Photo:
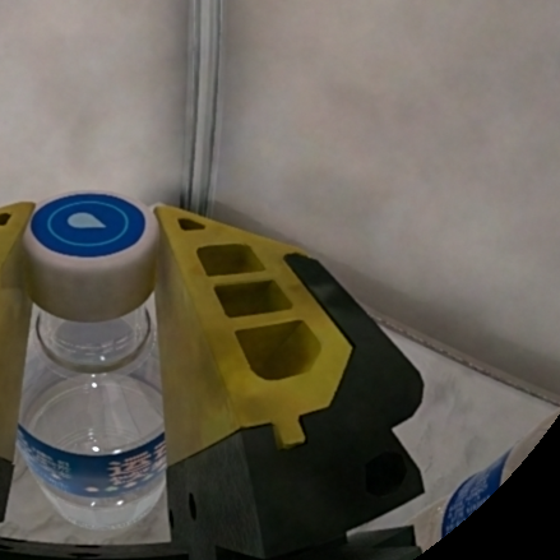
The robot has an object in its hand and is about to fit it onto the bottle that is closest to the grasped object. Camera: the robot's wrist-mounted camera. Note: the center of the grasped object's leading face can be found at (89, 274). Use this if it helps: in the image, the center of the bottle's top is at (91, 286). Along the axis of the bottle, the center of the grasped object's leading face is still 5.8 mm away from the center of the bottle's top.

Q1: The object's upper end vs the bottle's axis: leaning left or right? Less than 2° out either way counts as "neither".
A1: neither
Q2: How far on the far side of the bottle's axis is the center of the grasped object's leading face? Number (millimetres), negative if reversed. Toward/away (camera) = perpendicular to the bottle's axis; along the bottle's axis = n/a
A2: -2
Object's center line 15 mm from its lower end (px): (88, 222)
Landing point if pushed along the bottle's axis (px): (90, 291)
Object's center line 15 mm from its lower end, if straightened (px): (87, 223)
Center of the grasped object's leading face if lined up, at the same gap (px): (90, 269)
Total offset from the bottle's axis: 2 mm
